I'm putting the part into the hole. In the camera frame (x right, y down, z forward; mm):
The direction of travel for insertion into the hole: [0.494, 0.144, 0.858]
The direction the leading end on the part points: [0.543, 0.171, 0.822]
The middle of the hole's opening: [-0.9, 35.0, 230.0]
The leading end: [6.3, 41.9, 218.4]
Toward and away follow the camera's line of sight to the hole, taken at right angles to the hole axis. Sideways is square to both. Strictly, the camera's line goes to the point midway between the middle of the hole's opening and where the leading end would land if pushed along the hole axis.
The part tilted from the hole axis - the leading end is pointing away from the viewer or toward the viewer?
toward
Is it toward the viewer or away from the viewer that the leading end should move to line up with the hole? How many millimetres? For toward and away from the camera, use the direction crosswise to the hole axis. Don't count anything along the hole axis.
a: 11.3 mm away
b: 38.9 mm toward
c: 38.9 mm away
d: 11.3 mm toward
a
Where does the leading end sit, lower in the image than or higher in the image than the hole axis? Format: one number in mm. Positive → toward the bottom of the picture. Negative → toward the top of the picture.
8.8
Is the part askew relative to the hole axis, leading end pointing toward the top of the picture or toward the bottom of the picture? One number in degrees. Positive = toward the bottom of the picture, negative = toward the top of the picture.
2
